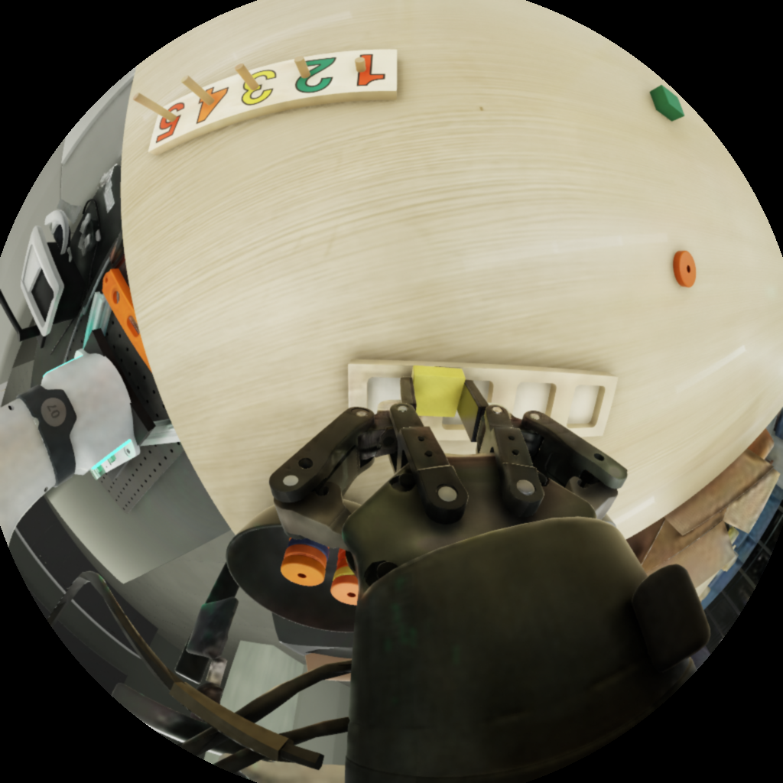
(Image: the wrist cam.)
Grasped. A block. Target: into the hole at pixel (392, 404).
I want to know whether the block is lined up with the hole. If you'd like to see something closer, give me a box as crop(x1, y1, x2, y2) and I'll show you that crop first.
crop(310, 330, 520, 540)
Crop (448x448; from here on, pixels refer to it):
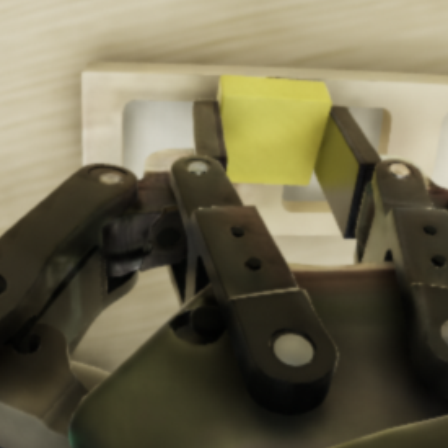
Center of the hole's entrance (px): (175, 157)
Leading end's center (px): (264, 121)
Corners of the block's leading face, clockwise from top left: (219, 72), (325, 80), (303, 163), (207, 158)
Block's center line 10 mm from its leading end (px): (269, 142)
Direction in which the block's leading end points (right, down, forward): [-0.01, -0.61, 0.79]
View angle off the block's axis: 37.8 deg
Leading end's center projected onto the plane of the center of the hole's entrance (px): (261, 114)

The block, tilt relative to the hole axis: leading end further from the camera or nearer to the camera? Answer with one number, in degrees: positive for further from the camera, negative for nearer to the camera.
-18.5

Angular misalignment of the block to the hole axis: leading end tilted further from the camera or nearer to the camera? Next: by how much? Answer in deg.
Nearer, 18.5 deg

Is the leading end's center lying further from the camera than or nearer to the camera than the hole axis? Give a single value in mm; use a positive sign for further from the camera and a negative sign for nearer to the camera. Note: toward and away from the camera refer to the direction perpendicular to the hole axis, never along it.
-8.3

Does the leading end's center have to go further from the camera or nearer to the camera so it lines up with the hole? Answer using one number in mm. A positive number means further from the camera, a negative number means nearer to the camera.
8.3

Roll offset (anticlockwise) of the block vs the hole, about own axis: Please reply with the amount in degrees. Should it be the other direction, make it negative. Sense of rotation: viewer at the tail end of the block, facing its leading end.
-2.4

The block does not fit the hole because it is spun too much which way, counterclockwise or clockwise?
clockwise

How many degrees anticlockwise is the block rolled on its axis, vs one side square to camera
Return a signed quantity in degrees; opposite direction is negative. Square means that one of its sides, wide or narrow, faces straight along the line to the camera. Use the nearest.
-19.1

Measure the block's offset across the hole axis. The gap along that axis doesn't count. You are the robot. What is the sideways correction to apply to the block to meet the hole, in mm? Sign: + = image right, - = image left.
-28.6 mm

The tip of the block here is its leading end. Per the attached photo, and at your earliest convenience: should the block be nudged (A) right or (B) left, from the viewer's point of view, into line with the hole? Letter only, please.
B
